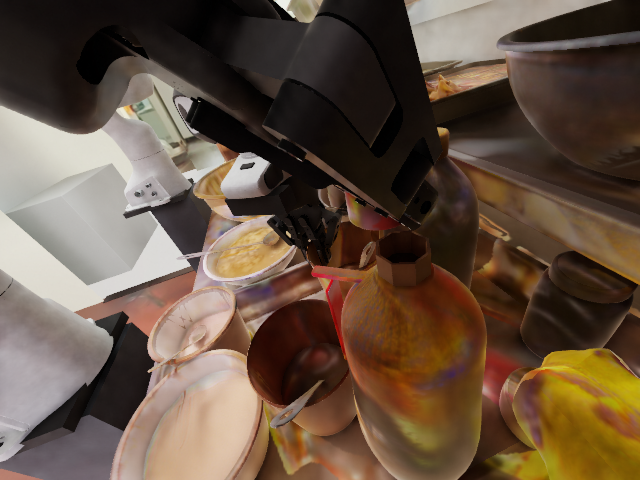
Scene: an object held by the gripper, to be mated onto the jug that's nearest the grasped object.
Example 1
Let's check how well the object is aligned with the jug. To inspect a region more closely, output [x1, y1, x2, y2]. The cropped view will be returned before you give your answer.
[320, 160, 460, 300]
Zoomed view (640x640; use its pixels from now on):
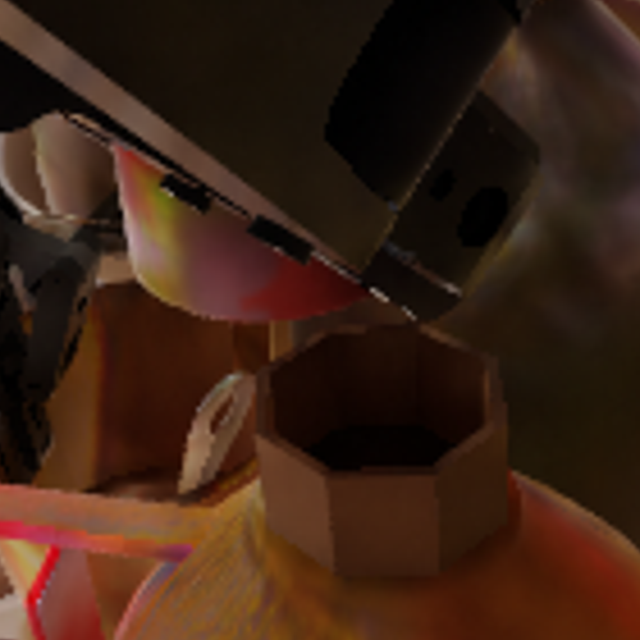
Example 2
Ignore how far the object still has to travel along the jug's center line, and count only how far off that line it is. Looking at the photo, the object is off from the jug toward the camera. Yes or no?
No
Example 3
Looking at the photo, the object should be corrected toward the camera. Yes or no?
Yes
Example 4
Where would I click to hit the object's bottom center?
(273, 245)
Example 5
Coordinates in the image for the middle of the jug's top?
(375, 394)
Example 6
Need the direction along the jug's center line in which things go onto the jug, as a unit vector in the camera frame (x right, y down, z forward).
[0.24, 0.78, 0.58]
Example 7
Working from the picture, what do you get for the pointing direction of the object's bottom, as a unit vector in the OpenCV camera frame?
[0.20, 0.79, 0.58]
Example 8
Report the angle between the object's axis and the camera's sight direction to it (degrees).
58°
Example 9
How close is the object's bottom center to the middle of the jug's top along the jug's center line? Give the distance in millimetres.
13.0 mm
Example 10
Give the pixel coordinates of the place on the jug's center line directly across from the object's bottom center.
(369, 307)
